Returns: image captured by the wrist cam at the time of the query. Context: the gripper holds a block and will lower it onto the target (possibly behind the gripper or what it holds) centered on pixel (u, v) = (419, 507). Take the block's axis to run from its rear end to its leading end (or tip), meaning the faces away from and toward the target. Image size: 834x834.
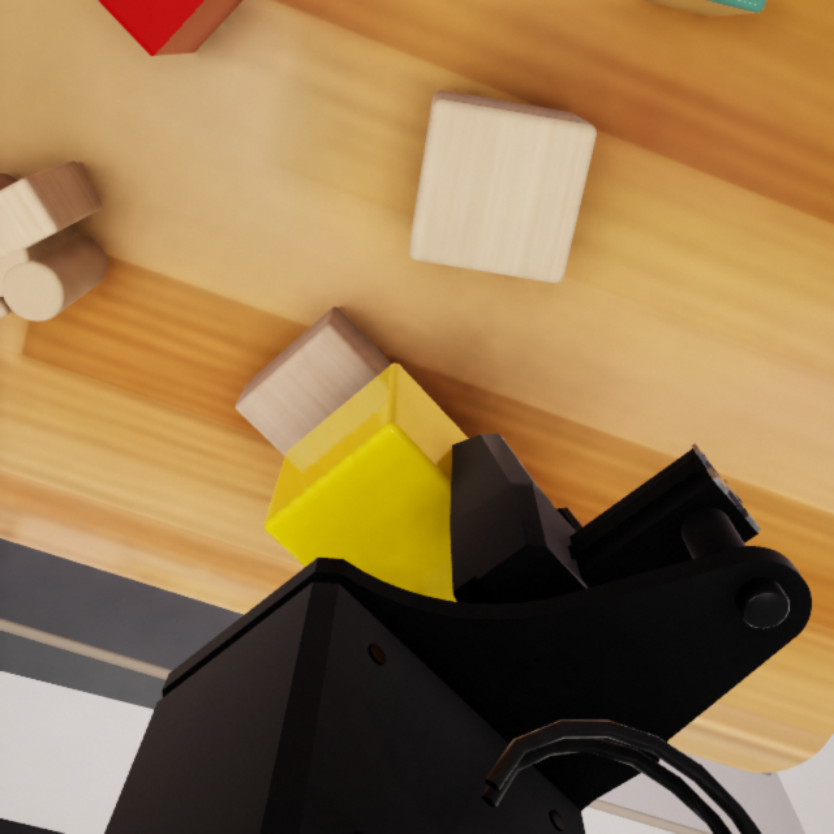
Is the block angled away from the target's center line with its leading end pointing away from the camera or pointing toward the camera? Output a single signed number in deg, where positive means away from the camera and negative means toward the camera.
-1

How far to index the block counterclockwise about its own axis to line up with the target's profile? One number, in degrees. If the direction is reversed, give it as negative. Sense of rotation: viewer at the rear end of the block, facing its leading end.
0

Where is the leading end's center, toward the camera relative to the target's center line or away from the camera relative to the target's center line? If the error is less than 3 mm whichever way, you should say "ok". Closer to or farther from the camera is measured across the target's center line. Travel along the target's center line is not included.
toward

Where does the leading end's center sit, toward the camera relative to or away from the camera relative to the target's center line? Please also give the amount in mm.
toward, 8 mm
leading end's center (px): (441, 511)
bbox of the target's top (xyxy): [230, 321, 593, 666]
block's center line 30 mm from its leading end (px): (445, 595)
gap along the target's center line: 16 mm
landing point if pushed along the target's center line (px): (441, 477)
